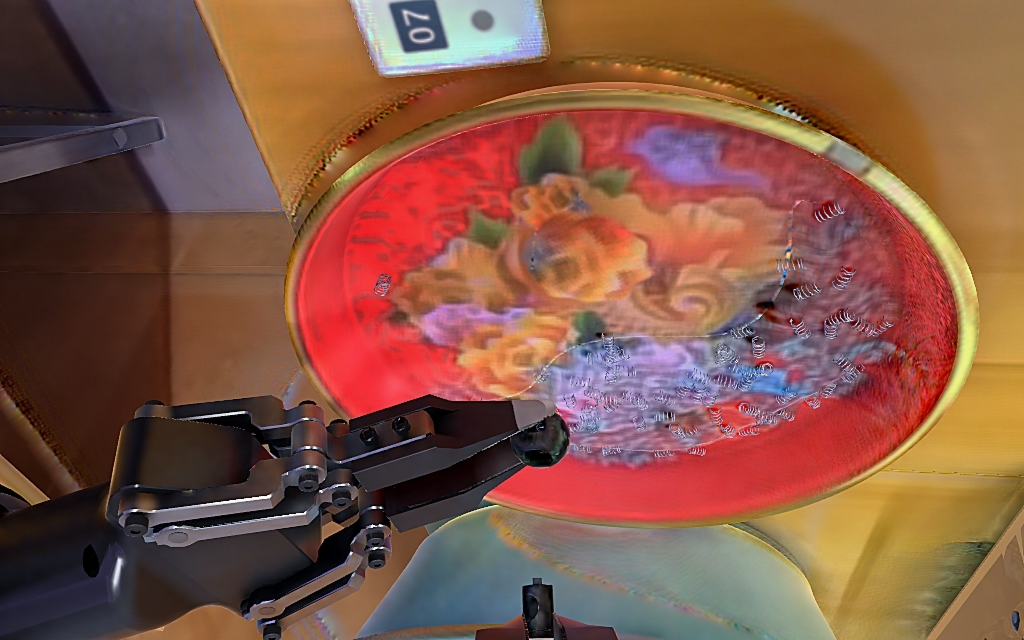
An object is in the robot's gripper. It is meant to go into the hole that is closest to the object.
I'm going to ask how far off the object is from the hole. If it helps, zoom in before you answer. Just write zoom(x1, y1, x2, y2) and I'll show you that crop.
zoom(410, 340, 710, 640)
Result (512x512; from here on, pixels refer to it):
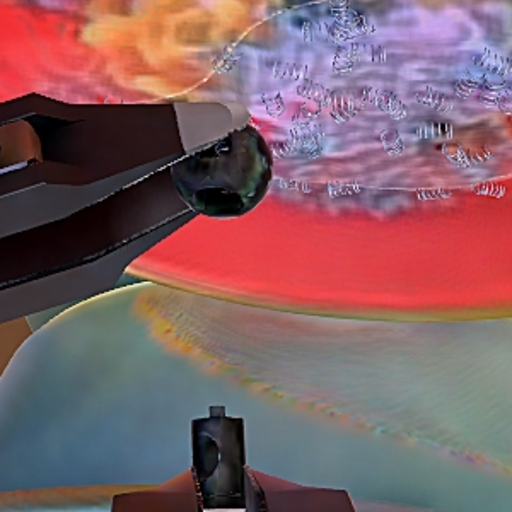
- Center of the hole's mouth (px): x=218, y=201
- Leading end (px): x=216, y=406
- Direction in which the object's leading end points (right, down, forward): [-0.03, -0.90, 0.43]
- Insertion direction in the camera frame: [0.12, -0.76, 0.63]
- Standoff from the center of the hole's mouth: 3.79 cm
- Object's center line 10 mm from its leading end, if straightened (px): x=209, y=469
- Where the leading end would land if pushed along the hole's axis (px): x=240, y=196
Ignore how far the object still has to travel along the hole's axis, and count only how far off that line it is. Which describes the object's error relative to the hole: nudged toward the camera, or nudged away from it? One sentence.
It's nudged toward the camera.
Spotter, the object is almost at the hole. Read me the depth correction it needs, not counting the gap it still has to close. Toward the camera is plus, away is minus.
-2.5 mm
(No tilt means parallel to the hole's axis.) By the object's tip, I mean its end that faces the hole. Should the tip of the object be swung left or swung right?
It should be swung right.
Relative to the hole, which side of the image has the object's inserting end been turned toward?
Left
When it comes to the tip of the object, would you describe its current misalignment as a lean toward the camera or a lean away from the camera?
Toward
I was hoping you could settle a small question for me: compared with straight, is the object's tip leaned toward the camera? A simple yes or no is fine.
Yes
